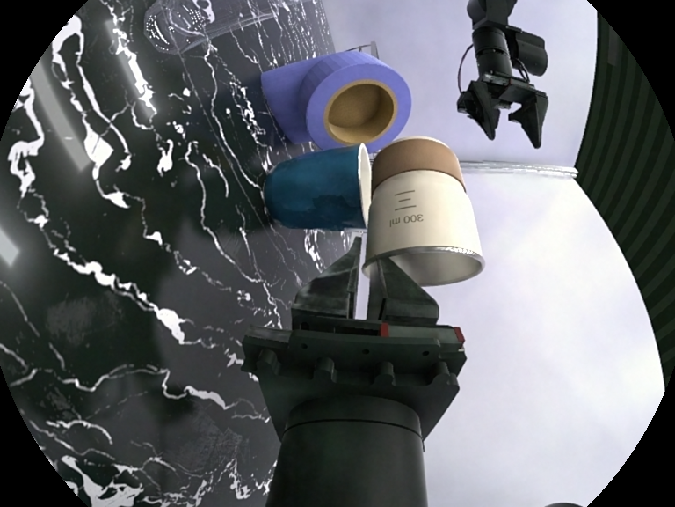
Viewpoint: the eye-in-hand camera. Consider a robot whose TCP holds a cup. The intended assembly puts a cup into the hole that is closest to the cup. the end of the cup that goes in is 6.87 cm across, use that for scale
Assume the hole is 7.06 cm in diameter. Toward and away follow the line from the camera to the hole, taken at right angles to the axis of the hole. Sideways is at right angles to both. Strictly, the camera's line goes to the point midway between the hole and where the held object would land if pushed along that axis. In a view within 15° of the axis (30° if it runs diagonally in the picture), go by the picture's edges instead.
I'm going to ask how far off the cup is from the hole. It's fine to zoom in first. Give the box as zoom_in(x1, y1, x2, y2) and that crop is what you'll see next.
zoom_in(290, 0, 590, 300)
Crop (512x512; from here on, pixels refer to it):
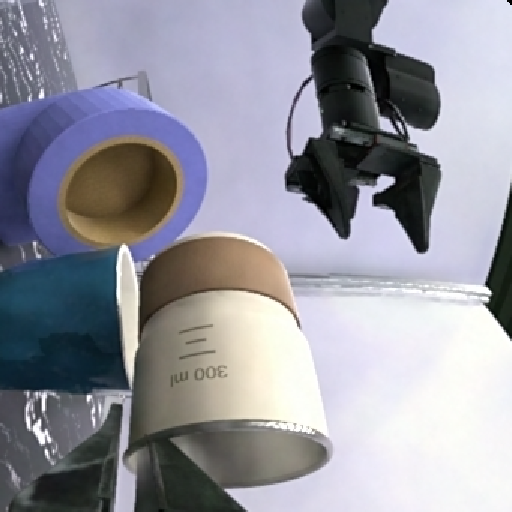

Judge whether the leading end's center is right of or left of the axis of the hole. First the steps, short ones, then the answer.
Leading end at [212, 281], hole at [123, 195]
Gap along the axis ≈ 89.0 mm
Pushed straight in, it lands at [138, 188]
Its miss has a component of 16.3 px right
Scale that way ≈ 1.65 px/mm
Offset = 16.3 / 1.65 = 9.9 mm
=> right
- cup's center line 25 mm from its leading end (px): [218, 325]
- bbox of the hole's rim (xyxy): [65, 142, 177, 242]
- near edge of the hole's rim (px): [88, 157]
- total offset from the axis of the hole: 10.2 mm
